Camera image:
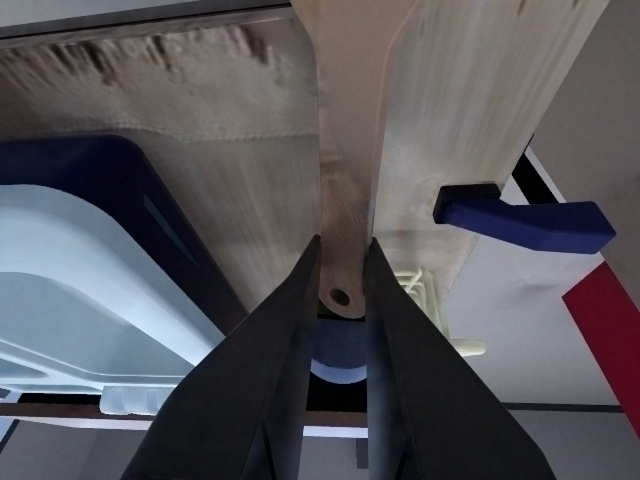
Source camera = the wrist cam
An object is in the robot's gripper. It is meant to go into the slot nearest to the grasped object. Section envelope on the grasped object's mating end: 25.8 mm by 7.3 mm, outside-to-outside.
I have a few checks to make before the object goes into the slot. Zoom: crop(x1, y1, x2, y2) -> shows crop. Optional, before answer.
crop(200, 120, 480, 400)
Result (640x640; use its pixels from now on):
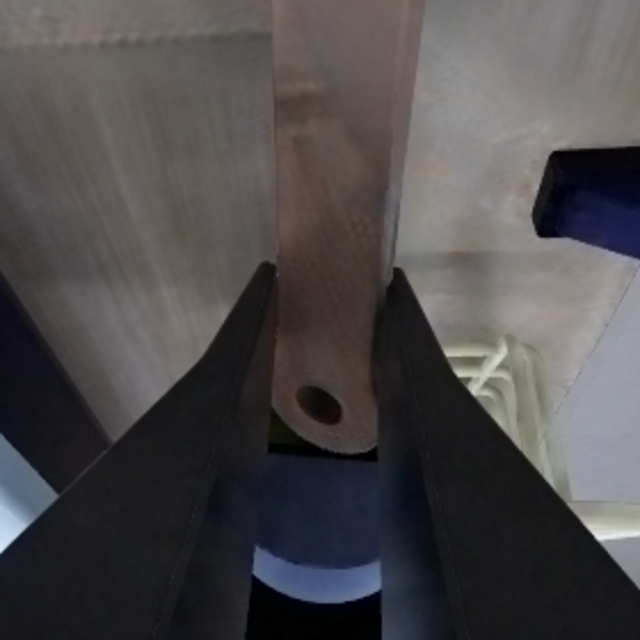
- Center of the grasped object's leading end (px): (326,434)
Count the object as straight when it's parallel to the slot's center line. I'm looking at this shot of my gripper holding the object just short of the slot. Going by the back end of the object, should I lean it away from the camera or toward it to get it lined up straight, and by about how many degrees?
Toward the camera, 12.1°
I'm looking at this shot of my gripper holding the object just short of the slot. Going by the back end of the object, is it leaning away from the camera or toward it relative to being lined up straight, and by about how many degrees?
Away from the camera, 12.1°
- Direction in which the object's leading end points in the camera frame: [0.02, 0.78, 0.63]
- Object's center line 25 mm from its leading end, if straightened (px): (330,372)
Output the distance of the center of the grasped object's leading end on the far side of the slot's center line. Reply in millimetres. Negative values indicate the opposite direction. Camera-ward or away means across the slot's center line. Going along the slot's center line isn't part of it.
-3
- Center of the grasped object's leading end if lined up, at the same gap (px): (327,421)
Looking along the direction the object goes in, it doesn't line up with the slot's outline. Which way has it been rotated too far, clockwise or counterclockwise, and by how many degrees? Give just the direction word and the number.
clockwise 23.0
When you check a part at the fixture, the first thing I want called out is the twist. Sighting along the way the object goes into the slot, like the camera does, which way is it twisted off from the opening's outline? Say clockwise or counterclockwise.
clockwise
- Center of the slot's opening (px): (326,437)
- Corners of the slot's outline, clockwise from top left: (265,412), (391,422), (391,463), (260,452)
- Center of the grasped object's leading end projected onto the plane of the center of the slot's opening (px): (325,449)
